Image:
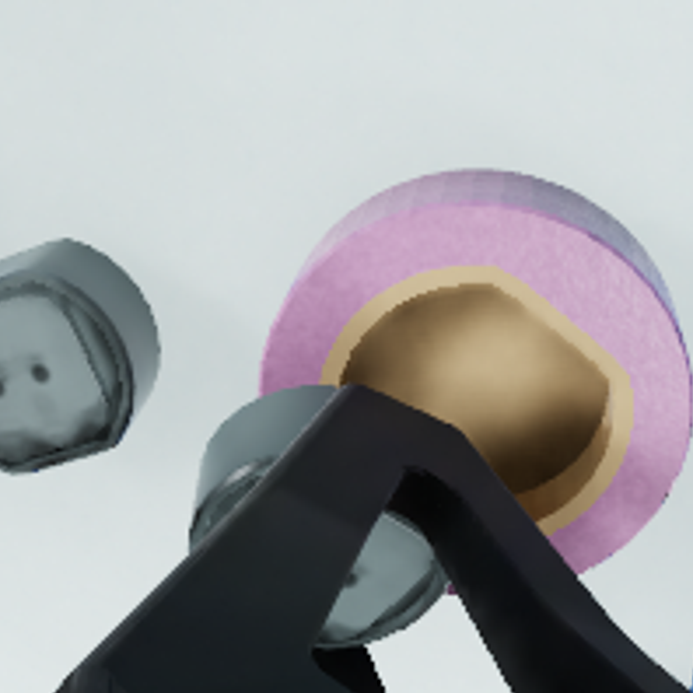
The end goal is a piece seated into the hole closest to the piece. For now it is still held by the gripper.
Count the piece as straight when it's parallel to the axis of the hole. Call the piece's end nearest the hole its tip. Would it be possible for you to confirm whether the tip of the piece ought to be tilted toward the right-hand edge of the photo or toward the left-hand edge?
It ought to be tilted toward the right-hand edge.

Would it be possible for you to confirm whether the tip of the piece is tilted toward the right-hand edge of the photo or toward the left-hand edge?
It is tilted toward the left-hand edge.

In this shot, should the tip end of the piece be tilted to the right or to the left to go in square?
It should be tilted to the right.

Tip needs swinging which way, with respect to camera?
Away from the camera.

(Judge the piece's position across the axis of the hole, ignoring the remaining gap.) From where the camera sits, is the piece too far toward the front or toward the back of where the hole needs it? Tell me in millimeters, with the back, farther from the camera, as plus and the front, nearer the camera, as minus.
+9.9 mm

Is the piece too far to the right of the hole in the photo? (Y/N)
N

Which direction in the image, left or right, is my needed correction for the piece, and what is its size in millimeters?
Right, 14.7 mm
